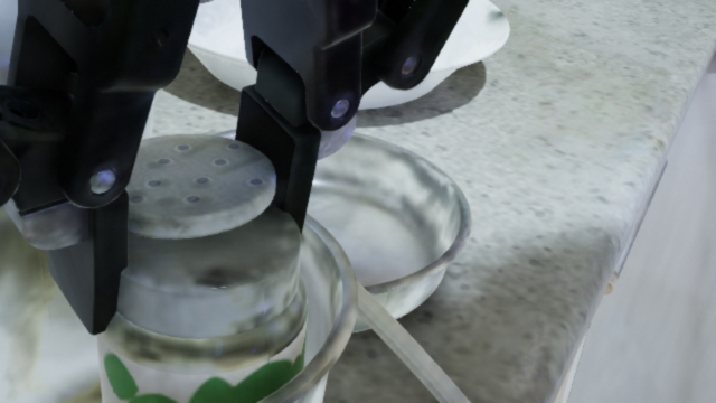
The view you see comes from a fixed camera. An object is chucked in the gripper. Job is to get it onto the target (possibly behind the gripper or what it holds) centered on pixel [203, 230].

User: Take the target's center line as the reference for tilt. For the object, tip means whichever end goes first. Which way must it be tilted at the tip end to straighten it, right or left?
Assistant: left

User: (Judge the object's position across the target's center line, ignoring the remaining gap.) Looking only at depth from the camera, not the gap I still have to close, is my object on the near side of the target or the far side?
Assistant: It's on the far side.

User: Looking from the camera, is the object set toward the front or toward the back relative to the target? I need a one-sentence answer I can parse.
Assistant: It is set toward the back.

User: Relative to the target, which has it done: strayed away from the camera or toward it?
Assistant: away

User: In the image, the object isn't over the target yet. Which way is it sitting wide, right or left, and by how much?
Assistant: Left, 4.1 mm

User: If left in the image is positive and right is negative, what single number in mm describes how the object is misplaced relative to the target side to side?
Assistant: +4.1 mm

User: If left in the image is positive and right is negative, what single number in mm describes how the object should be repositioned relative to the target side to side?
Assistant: -4.1 mm
